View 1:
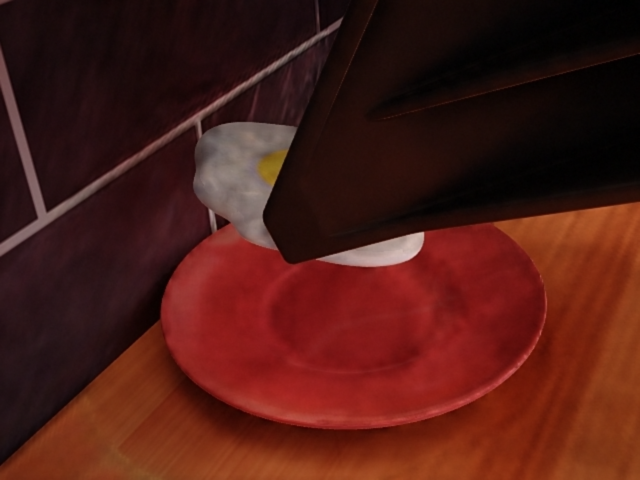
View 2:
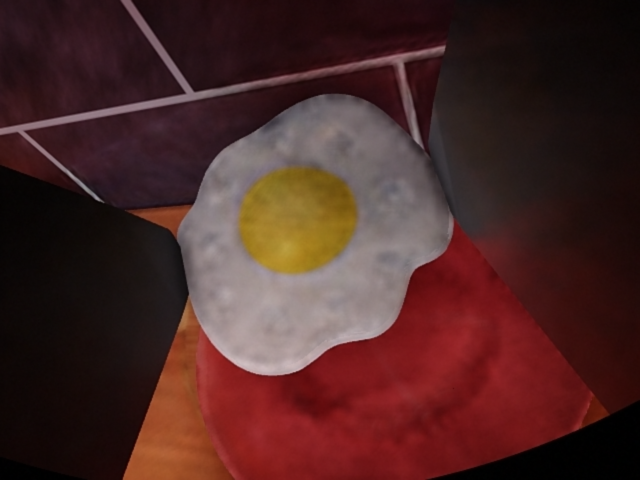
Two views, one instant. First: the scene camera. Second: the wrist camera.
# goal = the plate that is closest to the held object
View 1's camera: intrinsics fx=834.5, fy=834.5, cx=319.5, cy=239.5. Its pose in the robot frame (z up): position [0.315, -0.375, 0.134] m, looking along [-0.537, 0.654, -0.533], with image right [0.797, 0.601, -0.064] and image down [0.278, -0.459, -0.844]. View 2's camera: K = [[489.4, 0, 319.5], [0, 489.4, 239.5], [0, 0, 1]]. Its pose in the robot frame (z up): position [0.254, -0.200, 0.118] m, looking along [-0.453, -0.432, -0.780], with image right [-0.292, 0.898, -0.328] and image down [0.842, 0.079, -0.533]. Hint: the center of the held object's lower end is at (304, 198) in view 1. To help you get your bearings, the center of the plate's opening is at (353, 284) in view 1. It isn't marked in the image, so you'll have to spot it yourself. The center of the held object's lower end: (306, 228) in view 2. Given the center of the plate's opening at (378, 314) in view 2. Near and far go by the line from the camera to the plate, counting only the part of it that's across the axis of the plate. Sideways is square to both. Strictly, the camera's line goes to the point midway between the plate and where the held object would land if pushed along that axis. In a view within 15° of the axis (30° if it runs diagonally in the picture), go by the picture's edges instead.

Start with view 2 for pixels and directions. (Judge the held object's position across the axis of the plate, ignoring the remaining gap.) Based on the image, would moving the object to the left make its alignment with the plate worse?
Yes
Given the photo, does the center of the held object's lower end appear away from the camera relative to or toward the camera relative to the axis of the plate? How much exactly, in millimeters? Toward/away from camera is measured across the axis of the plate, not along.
Away, 10.7 mm
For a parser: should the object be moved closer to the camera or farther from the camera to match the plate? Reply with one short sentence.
It should be moved closer to the camera.
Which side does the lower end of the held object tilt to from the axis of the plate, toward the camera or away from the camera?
Away
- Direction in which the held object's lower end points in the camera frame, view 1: [-0.22, 0.83, 0.51]
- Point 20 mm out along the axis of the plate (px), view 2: (356, 274)
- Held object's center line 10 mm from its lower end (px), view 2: (294, 210)
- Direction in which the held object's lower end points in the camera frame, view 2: [0.21, 0.31, 0.93]
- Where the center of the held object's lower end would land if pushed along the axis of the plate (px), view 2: (345, 289)
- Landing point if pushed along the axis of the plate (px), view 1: (312, 298)
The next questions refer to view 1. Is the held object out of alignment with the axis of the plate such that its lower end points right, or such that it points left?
Left
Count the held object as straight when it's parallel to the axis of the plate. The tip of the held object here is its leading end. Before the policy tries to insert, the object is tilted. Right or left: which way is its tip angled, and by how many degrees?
Left, 17 degrees
